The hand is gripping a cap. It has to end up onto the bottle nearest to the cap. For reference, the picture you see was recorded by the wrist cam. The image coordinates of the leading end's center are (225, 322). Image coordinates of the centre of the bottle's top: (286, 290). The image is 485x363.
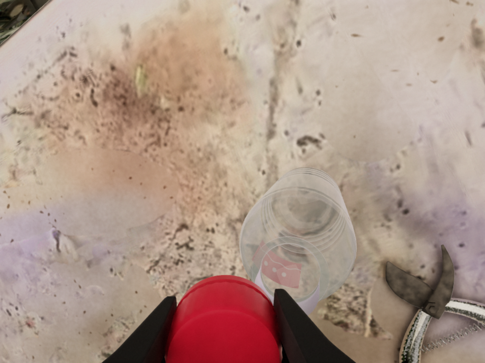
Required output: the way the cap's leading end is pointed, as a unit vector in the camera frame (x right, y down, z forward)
[-0.02, -0.17, 0.98]

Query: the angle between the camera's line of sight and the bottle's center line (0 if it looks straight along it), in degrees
26

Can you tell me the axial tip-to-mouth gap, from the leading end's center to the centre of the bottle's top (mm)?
28.7

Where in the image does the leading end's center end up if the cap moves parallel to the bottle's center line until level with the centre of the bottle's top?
(244, 283)

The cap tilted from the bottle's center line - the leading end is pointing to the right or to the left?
left

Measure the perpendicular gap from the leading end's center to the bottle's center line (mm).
16.2
